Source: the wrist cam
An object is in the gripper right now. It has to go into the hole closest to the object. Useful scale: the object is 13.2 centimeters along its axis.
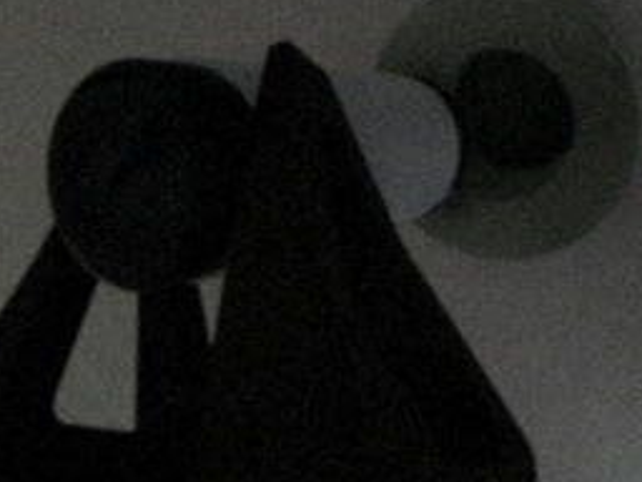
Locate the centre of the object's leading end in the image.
(401, 147)
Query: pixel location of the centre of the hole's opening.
(497, 126)
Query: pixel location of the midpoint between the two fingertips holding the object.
(212, 94)
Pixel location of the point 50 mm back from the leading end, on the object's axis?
(329, 157)
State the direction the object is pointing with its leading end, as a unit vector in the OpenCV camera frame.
[0.53, -0.04, 0.85]
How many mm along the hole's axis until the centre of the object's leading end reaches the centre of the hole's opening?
Can't tell exactly at this size: roughly 0 to 17 mm. A closer look would settle it.
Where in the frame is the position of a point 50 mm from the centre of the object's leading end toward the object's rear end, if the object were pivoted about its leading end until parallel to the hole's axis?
(334, 193)
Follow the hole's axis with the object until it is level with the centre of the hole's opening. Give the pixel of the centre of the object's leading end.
(406, 144)
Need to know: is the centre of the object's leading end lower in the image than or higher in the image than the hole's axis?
Lower
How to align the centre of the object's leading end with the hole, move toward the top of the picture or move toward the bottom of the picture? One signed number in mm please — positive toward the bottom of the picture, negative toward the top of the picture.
-9.1
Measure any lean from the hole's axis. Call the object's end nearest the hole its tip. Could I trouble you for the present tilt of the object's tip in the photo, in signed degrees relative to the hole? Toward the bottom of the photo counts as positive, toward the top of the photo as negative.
+10°
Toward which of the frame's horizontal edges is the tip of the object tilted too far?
Toward the bottom edge
